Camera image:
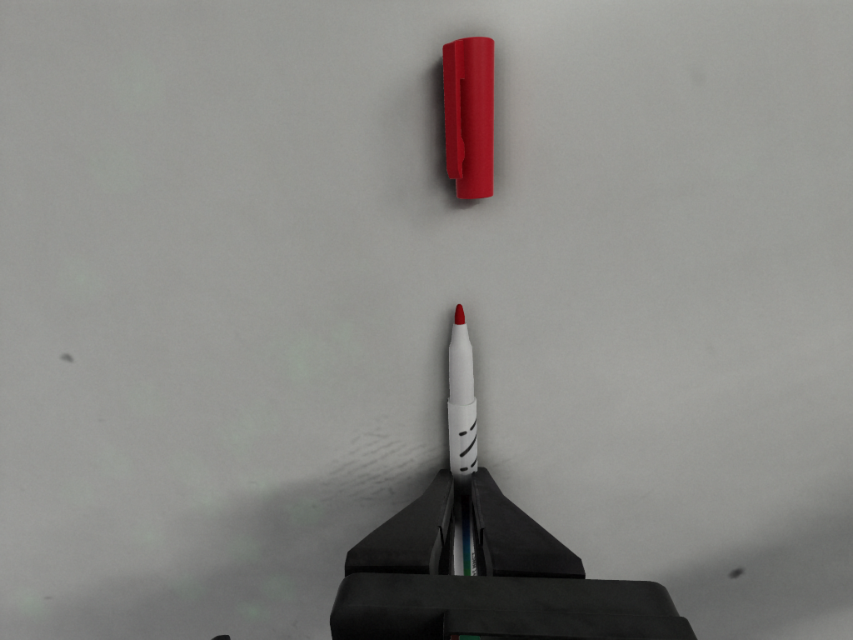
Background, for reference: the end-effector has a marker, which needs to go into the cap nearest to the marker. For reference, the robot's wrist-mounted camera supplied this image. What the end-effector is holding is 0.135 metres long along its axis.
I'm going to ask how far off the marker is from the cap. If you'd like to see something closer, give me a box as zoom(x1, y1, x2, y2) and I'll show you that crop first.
zoom(340, 160, 580, 400)
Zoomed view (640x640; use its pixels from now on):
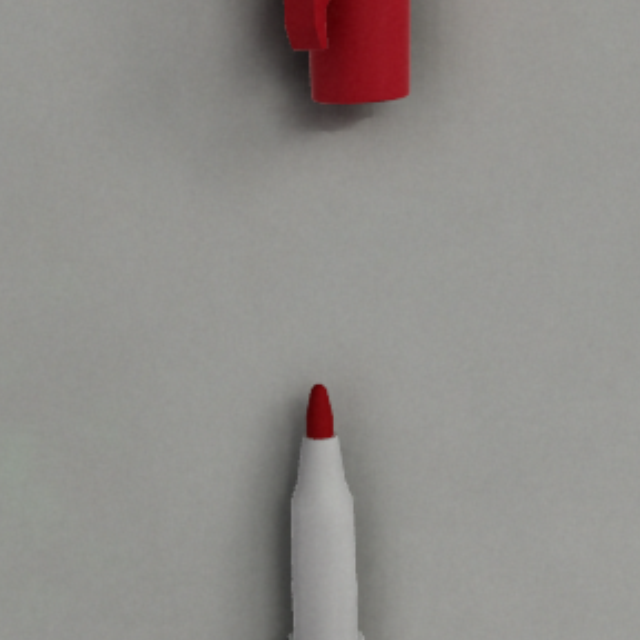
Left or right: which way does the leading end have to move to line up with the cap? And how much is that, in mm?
right, 6.0 mm
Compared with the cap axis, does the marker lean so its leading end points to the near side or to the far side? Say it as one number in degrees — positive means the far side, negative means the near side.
+2
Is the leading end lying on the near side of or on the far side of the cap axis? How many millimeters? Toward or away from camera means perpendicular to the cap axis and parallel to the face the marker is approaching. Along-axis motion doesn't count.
Hard to tell from this view: probably between 5.0 mm to the near side and 5.0 mm to the far side. I'd look again from closer, or from another side.
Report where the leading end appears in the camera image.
(318, 383)
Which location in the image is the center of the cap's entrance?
(360, 98)
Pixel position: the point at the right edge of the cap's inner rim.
(403, 95)
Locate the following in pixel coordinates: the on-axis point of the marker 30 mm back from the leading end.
(324, 602)
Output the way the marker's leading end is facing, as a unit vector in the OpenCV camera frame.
[-0.05, -0.95, -0.32]
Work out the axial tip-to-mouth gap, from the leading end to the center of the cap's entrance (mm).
34.2 mm
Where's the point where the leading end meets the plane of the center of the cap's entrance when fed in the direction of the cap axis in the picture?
(306, 99)
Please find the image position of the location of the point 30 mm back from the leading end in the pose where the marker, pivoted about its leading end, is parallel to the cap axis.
(327, 598)
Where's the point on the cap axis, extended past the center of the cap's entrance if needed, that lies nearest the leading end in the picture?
(368, 388)
